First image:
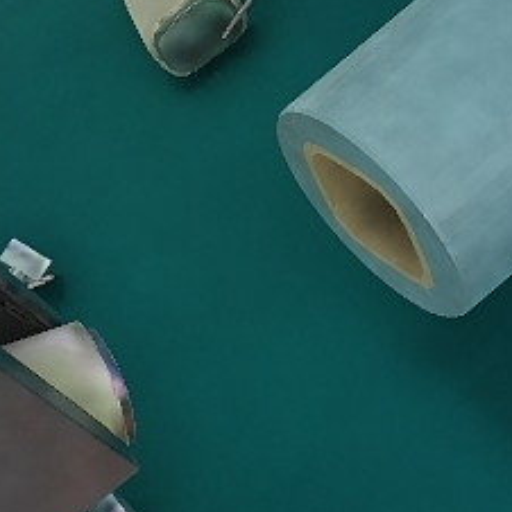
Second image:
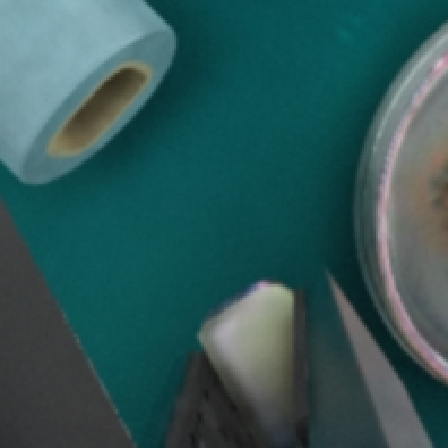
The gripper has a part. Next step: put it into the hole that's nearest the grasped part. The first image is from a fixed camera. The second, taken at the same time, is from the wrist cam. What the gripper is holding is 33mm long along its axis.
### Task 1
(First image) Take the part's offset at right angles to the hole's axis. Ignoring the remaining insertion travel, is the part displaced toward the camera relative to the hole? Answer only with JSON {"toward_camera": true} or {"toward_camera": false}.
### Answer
{"toward_camera": false}
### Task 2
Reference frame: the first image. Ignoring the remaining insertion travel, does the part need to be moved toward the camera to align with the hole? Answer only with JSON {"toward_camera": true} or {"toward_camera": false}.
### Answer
{"toward_camera": true}
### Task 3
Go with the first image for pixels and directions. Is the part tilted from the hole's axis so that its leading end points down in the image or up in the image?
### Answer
down
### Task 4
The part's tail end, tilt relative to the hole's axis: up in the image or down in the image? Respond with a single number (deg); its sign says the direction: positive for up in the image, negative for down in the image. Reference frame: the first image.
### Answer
19.7
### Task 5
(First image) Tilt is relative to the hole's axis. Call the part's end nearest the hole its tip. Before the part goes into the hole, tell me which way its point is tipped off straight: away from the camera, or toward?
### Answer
Away
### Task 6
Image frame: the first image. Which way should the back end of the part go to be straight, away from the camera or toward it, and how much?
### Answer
Away from the camera, 4.5 degrees.
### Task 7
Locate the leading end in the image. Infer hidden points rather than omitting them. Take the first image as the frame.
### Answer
[116, 384]
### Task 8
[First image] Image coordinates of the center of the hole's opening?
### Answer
[367, 215]
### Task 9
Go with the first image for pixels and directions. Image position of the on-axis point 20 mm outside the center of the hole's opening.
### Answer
[242, 321]
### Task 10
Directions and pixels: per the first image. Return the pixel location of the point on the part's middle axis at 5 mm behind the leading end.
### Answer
[78, 397]
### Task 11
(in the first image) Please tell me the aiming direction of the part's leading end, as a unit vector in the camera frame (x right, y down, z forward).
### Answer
[0.94, -0.34, 0.09]
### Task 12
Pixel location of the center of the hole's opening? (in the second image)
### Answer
[101, 110]
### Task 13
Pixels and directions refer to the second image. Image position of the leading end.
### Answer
[241, 303]
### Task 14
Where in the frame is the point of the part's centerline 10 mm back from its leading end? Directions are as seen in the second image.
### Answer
[271, 357]
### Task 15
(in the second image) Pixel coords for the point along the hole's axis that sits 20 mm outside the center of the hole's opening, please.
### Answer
[193, 202]
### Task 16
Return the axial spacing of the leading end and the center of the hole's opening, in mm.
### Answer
36
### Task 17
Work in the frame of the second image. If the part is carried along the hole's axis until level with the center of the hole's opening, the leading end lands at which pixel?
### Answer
[77, 138]
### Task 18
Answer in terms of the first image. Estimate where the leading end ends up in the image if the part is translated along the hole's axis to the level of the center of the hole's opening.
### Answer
[337, 198]
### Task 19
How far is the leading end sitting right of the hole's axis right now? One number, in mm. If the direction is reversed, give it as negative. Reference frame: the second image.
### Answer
-6
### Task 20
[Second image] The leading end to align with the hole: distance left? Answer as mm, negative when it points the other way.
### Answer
-6
